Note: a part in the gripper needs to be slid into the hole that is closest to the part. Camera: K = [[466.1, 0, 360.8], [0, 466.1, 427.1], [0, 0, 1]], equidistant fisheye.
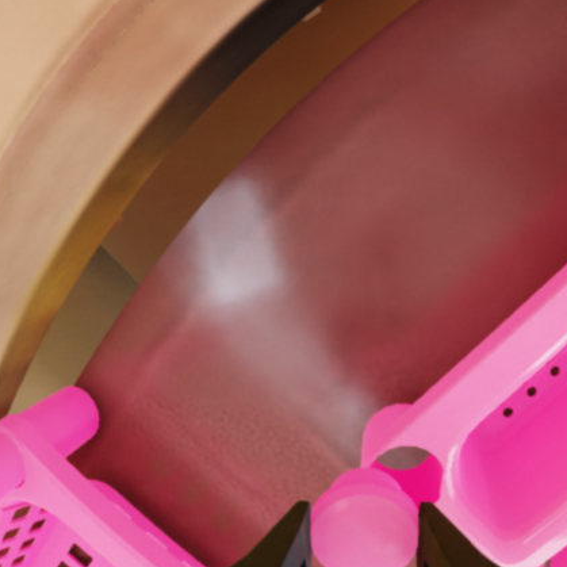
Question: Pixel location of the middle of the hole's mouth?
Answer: (406, 482)
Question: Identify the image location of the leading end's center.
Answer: (365, 501)
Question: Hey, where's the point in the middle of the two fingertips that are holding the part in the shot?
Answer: (364, 520)
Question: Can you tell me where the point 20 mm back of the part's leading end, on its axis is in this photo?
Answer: (364, 541)
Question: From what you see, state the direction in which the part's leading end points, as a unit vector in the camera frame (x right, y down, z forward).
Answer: [0.02, -0.36, 0.93]
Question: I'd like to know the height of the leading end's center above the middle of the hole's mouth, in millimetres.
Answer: 6.9 mm
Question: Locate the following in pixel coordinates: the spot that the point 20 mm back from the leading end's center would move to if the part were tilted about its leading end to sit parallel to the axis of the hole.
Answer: (363, 542)
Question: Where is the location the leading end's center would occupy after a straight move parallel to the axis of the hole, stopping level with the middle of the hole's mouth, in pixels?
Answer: (366, 490)
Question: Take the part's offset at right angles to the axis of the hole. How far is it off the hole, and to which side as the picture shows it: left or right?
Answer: 12.2 mm to the left
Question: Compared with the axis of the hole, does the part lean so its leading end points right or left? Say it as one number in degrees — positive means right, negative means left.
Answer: -1
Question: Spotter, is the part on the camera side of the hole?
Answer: No
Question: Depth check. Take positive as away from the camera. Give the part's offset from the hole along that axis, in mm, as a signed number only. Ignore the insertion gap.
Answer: +2.3
